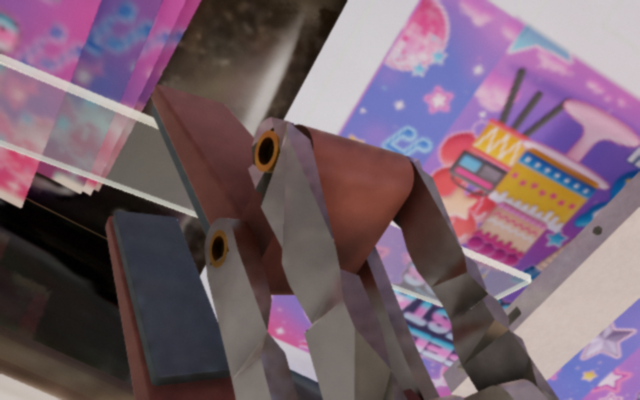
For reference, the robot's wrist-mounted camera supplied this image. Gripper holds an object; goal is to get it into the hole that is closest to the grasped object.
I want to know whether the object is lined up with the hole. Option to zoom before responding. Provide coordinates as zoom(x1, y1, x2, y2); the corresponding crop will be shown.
zoom(320, 120, 600, 400)
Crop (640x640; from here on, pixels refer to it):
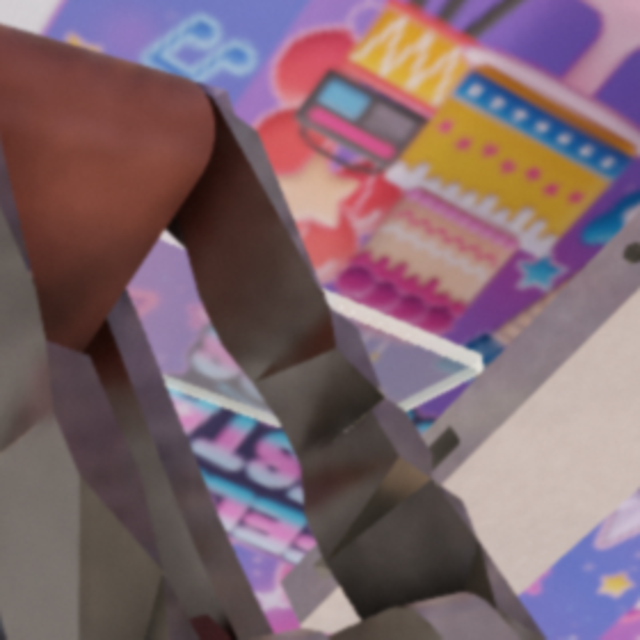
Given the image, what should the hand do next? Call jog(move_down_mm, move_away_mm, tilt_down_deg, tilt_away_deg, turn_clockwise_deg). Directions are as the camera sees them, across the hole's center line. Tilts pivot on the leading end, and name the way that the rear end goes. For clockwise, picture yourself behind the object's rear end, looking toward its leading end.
jog(16.8, 2.4, 3, -7, -23)
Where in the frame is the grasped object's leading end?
(406, 406)
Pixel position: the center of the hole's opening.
(383, 506)
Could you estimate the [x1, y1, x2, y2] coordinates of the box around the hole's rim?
[313, 425, 459, 579]
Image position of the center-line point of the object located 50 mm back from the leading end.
(151, 307)
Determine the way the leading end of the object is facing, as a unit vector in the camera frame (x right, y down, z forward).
[0.88, 0.36, 0.29]
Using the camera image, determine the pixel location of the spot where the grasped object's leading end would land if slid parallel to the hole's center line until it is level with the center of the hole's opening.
(419, 411)
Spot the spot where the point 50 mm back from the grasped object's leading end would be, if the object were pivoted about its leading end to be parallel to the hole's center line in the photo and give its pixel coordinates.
(169, 326)
